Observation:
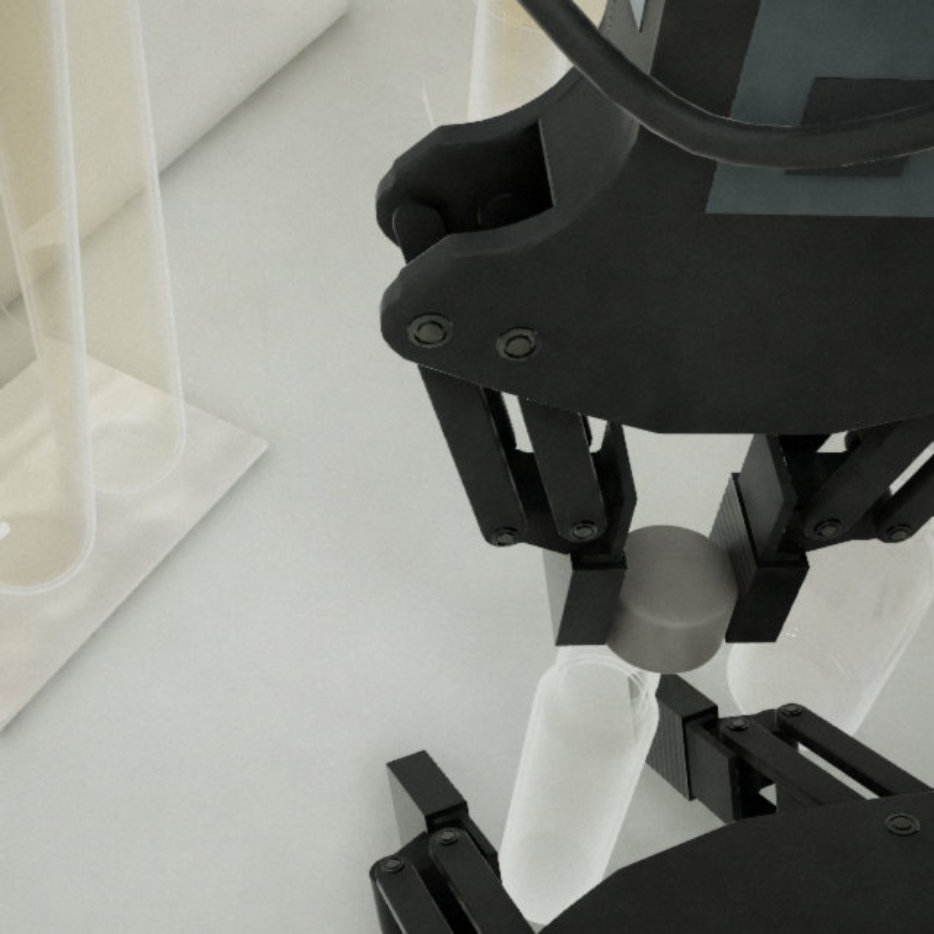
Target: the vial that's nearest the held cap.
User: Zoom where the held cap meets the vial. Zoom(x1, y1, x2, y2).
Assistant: zoom(500, 470, 840, 810)
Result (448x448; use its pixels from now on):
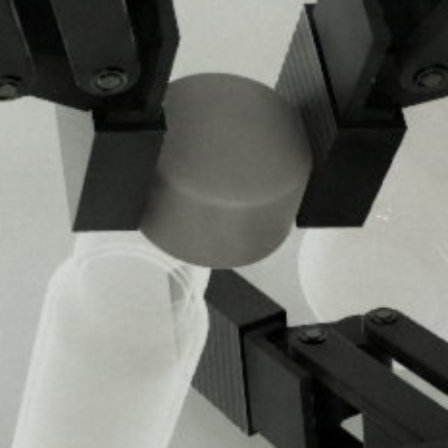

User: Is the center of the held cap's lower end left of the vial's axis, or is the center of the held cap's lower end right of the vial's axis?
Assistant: Right

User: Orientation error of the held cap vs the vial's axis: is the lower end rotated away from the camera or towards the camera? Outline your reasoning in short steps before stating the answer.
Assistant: If it were straight, the held cap would be seen about 38° from end-on
It's seen about 40° from end-on
Its top leans 40 - 38 = 2° away from the camera, so its lower end points towards the camera
Final answer: Towards

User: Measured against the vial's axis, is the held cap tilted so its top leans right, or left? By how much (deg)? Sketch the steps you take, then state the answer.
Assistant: Lower end at (208, 201)
10 mm back along its center line: (224, 147)
If it were straight, that would be at (225, 150)
The difference has a component of 1.4 px left
At about 8.87 px/mm, that's 1.4 / 8.87 = 0.2 mm
Its top leans asin(0.2 / 10) = 1° that way, so its lower end points right
Final answer: Left, 1 degree

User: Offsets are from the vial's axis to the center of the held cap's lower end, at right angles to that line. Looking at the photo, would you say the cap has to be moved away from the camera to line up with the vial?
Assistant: No

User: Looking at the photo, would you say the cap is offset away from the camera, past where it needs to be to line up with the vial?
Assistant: Yes

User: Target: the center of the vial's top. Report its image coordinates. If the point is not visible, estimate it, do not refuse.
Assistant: (143, 250)

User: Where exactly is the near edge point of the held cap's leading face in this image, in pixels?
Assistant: (190, 267)

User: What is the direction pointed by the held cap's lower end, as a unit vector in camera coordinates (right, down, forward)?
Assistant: [-0.08, 0.71, 0.70]

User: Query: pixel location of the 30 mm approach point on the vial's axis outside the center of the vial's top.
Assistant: (188, 90)

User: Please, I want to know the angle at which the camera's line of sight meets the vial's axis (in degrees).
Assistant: 36 degrees

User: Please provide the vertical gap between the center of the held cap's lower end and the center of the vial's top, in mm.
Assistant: 4.7 mm

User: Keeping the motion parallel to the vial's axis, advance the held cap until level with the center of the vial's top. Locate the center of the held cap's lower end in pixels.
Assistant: (201, 224)
